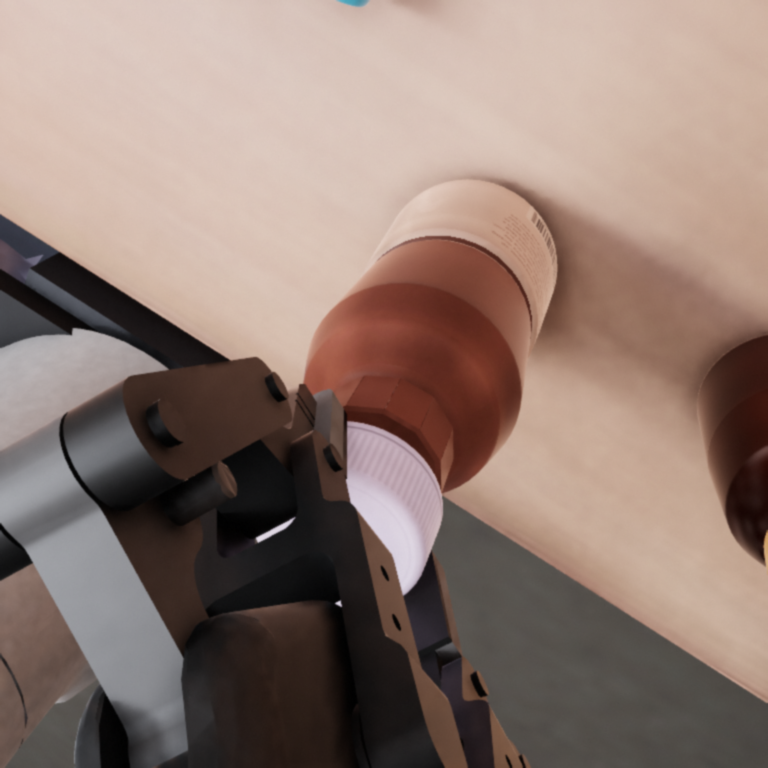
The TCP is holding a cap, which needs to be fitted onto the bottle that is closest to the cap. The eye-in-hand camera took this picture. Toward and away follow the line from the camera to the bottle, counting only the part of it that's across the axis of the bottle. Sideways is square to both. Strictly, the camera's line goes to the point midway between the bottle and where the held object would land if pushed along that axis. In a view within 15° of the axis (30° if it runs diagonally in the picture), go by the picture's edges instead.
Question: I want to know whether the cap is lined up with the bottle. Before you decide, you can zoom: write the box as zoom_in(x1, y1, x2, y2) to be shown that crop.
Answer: zoom_in(270, 360, 510, 600)
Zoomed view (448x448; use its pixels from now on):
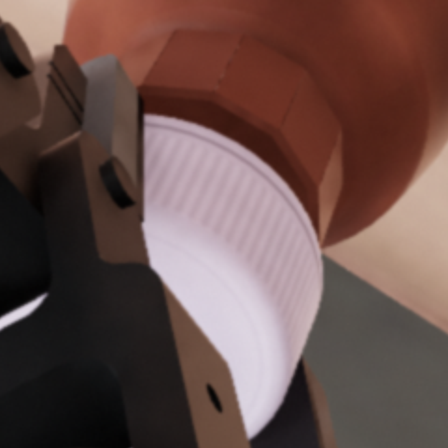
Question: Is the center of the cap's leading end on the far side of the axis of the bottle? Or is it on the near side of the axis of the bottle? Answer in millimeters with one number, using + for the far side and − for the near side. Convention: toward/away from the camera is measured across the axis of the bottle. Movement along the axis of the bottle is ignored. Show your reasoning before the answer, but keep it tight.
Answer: Leading end at (167, 246), bottle at (185, 205)
Gap along the axis ≈ 2.1 mm
Pushed straight on, it lands at (172, 237)
Its miss has a component of 34.6 px to the far side
Scale that way ≈ 6.06 px/mm
Offset = 34.6 / 6.06 = 5.7 mm
=> 5.7
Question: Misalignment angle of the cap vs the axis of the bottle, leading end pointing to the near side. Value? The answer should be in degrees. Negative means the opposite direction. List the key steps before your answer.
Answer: If it were straight, the cap would be seen about 40° from end-on
It's seen about 41° from end-on
Its tail end leans 41 - 40 = 1° to the far side, so its leading end points to the near side
=> 1
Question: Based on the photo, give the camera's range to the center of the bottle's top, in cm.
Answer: 19.2 cm
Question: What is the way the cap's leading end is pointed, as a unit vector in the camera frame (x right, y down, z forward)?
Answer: [0.26, -0.48, 0.84]
